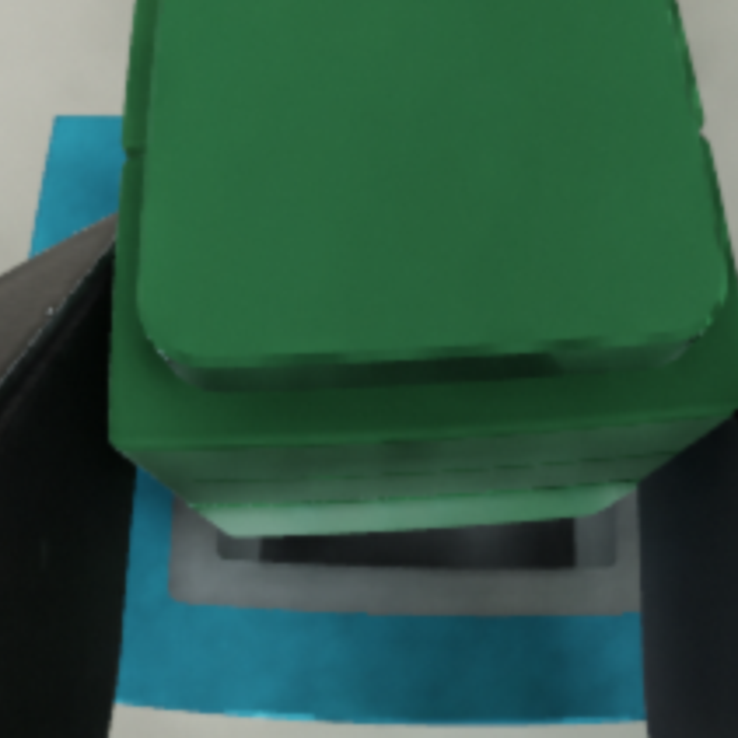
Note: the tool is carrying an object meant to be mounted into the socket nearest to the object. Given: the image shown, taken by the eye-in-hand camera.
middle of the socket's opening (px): (420, 373)
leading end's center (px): (402, 350)
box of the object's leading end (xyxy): [224, 181, 600, 537]
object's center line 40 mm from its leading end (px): (421, 122)
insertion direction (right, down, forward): [-0.02, 0.38, 0.92]
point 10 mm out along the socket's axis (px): (420, 346)
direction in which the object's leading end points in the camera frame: [-0.06, 0.42, 0.91]
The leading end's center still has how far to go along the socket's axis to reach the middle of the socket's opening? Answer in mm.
Unclear from nearly end-on: roughly 4 to 15 mm. A look from the side would settle it.
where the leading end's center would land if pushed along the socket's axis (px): (404, 371)
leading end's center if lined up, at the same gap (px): (420, 351)
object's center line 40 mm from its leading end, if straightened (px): (388, 149)
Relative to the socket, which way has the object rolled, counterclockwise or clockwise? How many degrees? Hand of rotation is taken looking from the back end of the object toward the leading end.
counterclockwise, 5.1°
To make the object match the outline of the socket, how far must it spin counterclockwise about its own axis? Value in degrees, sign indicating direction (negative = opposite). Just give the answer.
-5.1
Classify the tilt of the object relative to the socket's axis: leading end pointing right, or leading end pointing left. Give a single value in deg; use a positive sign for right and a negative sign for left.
-2.3
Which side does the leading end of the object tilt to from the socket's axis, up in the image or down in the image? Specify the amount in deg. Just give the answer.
down, 2.3°
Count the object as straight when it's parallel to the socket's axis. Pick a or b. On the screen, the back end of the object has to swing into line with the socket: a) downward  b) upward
a
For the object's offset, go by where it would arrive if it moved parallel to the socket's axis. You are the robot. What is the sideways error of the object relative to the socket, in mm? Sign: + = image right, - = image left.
-1.5 mm
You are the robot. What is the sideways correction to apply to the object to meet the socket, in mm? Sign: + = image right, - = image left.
+1.5 mm
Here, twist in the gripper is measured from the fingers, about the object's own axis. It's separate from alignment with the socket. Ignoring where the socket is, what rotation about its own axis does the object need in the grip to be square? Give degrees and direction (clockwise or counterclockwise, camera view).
5.6° clockwise
